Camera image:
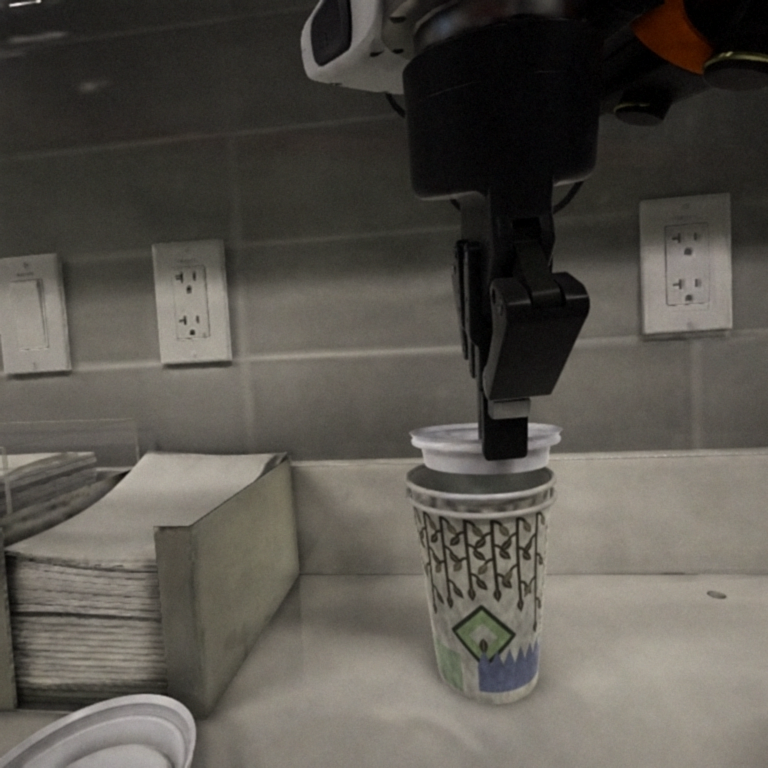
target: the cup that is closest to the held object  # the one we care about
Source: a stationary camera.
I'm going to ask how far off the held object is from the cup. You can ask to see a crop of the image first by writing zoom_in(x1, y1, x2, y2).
zoom_in(350, 340, 630, 620)
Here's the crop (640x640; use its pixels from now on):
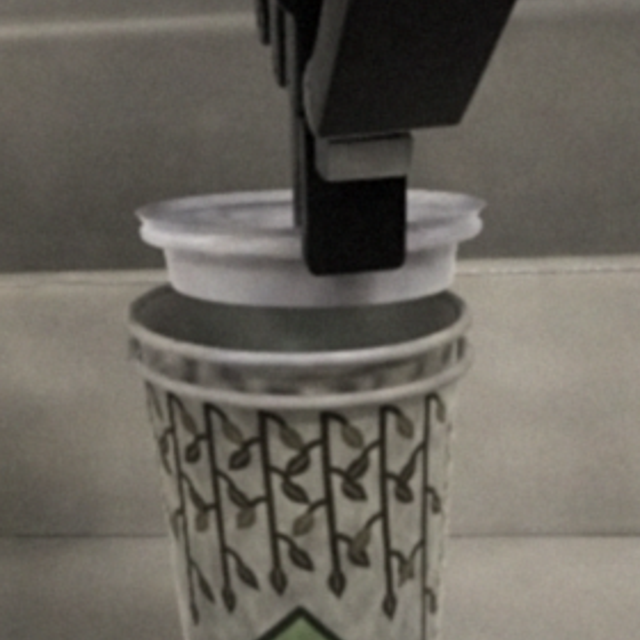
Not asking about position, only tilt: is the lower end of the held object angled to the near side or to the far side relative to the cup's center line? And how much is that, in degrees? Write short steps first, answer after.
If it were straight, the held object would be seen about 77° from end-on
It's seen about 80° from end-on
Its back end leans 80 - 77 = 3° to the far side, so its lower end points to the near side
Answer: Near side, 3°
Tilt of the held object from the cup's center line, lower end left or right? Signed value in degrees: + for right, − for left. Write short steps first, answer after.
Lower end at x=307, y=280
10 mm back along its center line: x=305, y=243
If it were straight, that would be at x=306, y=243
The difference has a component of 0.3 px left
At about 3.79 px/mm, that's 0.3 / 3.79 = 0.1 mm
Its back end leans asin(0.1 / 10) = 1° that way, so its lower end points right
Answer: 1
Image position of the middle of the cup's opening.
x=292, y=305
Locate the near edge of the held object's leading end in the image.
x=309, y=308
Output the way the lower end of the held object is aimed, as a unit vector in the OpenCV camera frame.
[0.05, 1.00, 0.00]
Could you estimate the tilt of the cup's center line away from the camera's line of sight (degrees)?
75°
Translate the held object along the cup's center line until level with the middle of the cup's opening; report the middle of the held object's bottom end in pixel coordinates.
x=308, y=299
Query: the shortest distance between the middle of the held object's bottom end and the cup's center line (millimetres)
6.9 mm
